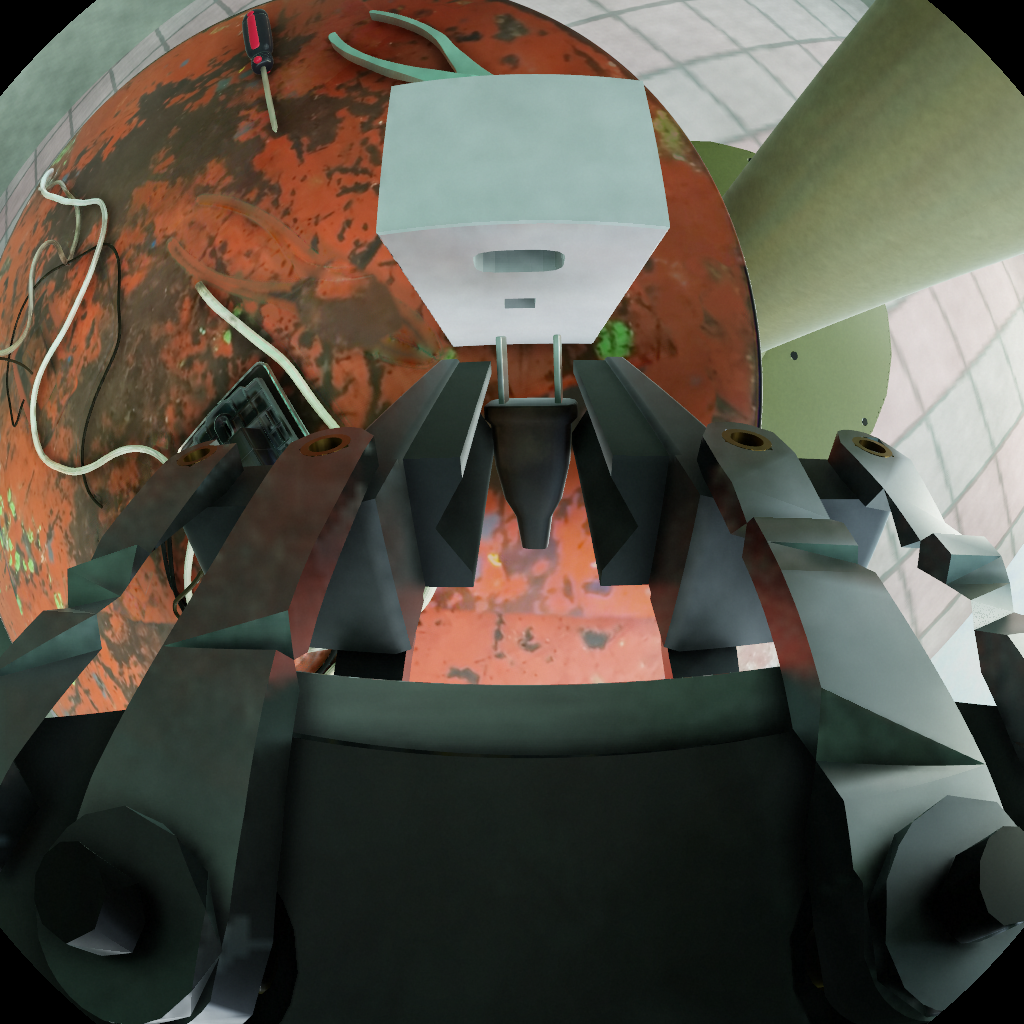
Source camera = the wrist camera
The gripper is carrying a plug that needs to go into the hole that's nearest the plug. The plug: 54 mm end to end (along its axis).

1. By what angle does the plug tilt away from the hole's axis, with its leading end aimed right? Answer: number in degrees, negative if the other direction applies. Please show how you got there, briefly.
Leading end at (528, 334)
50 mm back along its center line: (535, 531)
If it were straight, that would be at (533, 547)
The difference has a component of 2.2 px right
At about 4.02 px/mm, that's 2.2 / 4.02 = 0.5 mm
Its back end leans asin(0.5 / 50) = 1° that way, so its leading end points left
So: -1

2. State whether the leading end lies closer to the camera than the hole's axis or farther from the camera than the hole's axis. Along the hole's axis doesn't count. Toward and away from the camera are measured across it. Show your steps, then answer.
Leading end at (528, 334), hole at (519, 261)
Gap along the axis ≈ 21.0 mm
Pushed straight in, it lands at (526, 254)
Its miss has a component of 7.0 px closer to the camera
Scale that way ≈ 1.6 px/mm
Offset = 7.0 / 1.6 = 4.4 mm
So: closer

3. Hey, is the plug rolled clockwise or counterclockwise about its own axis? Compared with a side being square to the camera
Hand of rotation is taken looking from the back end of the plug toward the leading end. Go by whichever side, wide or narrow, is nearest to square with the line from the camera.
counterclockwise

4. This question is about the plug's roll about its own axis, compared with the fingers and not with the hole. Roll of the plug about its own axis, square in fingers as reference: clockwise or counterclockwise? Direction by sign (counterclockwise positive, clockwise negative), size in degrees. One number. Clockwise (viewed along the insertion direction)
8

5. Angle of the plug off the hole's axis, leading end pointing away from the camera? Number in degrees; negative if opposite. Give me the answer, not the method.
-15
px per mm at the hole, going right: 4.0
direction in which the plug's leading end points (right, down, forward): [-0.04, -0.92, -0.38]
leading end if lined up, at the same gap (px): (521, 339)
